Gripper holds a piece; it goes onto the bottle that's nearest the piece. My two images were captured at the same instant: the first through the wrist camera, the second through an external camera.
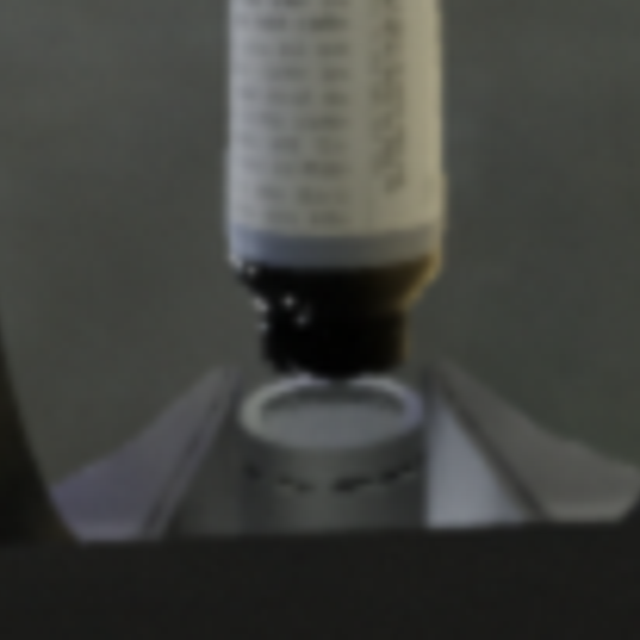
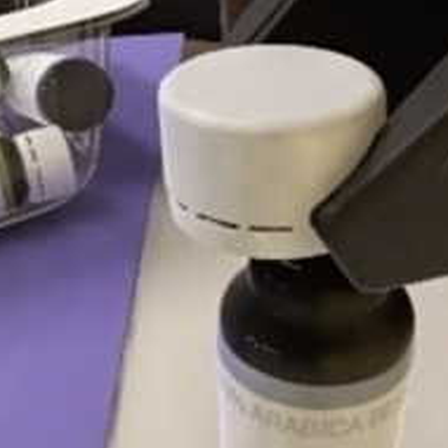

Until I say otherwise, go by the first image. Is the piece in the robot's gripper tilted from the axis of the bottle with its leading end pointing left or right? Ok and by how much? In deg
0 degrees
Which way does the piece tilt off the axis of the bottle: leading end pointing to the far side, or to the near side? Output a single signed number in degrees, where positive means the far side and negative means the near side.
-1
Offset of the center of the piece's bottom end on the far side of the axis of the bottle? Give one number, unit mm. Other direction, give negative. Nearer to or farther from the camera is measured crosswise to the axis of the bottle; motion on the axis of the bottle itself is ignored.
6
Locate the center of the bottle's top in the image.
(336, 353)
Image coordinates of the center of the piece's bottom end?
(332, 408)
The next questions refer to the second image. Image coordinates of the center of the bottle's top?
(320, 241)
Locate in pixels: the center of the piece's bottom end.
(274, 202)
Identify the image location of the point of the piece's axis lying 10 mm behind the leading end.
(271, 112)
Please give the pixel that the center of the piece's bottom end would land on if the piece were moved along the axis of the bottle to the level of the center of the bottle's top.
(274, 260)
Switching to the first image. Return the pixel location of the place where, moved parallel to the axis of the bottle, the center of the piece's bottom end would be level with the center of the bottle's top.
(332, 335)
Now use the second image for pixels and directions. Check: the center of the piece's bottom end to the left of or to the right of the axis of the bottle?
Left
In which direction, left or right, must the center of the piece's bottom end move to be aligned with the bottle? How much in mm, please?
Right, 5 mm
